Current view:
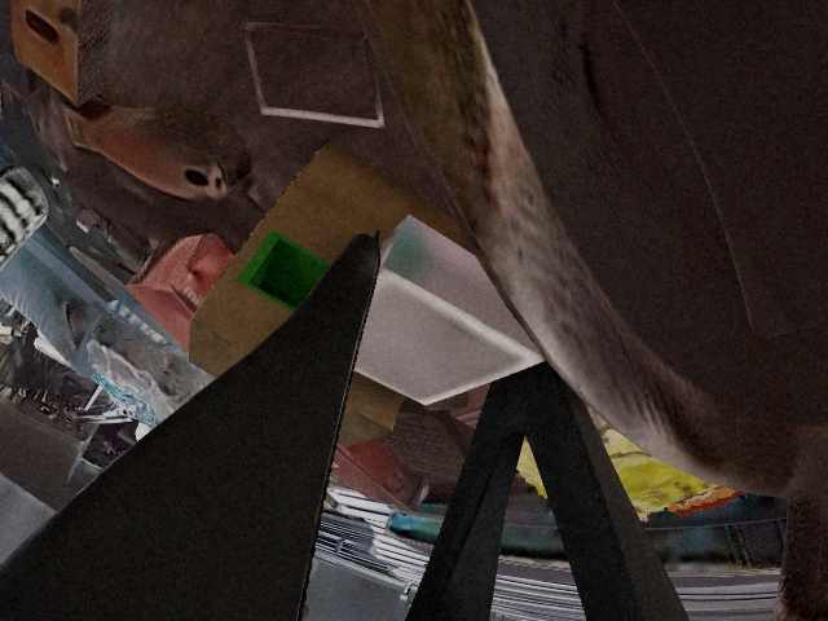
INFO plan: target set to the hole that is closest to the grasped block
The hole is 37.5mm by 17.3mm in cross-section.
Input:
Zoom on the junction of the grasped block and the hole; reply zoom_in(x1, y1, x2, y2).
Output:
zoom_in(180, 90, 610, 520)
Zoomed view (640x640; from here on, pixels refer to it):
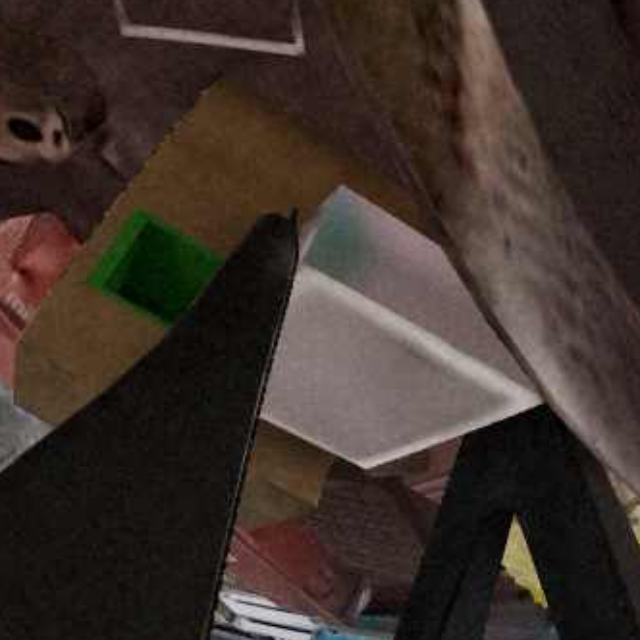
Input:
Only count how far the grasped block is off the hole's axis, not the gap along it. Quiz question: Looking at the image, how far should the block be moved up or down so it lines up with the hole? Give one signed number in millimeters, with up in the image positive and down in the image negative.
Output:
+17.4 mm
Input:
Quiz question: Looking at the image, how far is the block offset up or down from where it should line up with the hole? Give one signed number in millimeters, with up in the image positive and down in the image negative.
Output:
-17.4 mm
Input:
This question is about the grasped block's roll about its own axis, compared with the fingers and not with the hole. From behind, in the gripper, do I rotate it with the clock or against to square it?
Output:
against
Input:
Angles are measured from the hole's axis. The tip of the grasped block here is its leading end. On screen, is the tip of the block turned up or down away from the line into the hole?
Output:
up
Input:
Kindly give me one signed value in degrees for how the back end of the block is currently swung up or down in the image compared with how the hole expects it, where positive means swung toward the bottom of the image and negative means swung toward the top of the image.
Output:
+2°
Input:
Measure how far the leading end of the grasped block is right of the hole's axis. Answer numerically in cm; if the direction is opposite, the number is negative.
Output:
1.43
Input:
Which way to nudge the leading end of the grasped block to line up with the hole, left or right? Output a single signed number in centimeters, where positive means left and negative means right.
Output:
1.43
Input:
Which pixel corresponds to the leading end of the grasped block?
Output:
(292,396)
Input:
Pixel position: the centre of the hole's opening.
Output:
(212,304)
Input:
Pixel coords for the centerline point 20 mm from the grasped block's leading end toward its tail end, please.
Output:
(349,359)
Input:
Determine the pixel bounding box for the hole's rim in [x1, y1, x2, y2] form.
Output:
[106, 225, 312, 376]
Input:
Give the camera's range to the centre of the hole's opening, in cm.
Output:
11.8 cm
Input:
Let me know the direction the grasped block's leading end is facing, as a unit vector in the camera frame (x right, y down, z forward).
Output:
[-0.49, 0.36, 0.79]
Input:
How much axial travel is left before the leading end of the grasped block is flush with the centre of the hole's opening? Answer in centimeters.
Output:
0.61 cm
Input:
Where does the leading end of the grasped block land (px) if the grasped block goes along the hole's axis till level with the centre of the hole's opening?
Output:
(279,406)
